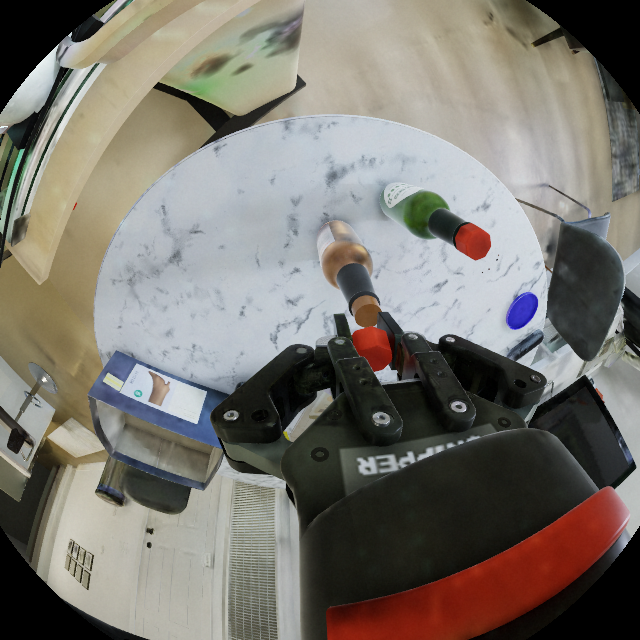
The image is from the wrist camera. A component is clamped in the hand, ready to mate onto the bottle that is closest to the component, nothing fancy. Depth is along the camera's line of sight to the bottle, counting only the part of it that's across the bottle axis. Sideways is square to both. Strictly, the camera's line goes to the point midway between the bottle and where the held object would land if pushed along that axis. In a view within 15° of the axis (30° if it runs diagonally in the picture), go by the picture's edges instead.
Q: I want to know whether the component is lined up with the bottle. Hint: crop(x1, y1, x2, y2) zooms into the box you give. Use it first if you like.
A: crop(290, 250, 420, 380)
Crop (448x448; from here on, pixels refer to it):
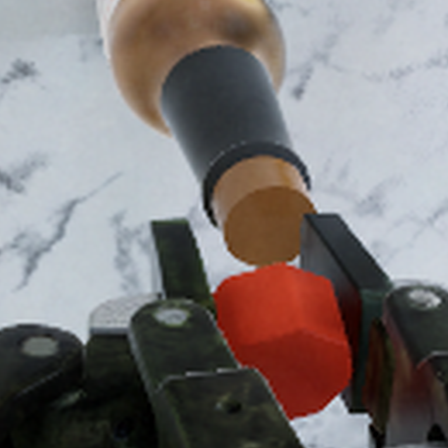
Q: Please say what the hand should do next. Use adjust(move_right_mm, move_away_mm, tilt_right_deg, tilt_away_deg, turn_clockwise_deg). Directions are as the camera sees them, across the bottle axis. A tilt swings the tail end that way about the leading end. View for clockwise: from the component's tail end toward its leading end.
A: adjust(6.3, 9.6, 3, -6, 0)
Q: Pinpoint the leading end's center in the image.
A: (266, 316)
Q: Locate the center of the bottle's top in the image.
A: (271, 228)
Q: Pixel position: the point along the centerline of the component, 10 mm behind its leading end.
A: (278, 361)
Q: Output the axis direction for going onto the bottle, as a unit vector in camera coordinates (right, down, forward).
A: [-0.07, -0.57, 0.82]
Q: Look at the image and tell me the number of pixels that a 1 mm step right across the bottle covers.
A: 4.9
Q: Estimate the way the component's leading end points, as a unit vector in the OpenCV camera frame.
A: [-0.06, -0.65, 0.75]
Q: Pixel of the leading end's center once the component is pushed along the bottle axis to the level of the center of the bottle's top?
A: (228, 202)
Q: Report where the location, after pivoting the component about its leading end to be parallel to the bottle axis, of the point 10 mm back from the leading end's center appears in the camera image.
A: (279, 356)
